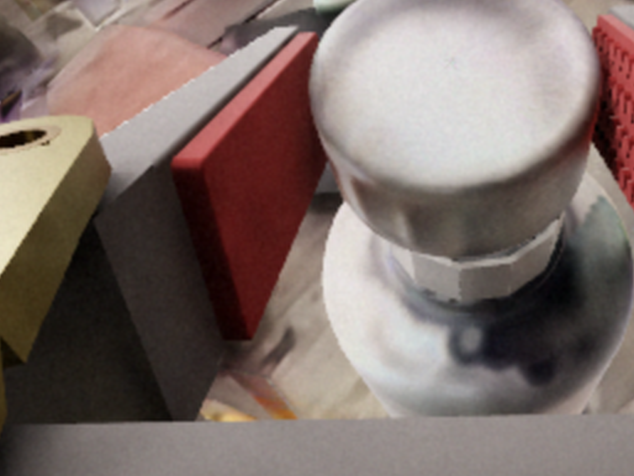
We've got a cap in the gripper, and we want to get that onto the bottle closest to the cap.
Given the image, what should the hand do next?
Swing the cap's tail end 4.7° away from the camera, pivoting on its bottom. Move the cap 2.6 mm right and 3.7 mm away from the camera. Then guide it straight on.
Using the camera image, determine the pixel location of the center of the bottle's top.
[471, 184]
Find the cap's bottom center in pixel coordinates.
[457, 143]
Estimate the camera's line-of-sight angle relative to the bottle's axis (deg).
35.2
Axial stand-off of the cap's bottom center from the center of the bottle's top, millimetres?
19.0 mm
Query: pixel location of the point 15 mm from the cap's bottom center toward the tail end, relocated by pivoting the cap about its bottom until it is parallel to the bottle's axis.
[454, 87]
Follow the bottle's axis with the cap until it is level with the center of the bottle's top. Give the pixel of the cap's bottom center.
[460, 198]
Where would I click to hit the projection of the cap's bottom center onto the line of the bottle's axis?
[470, 128]
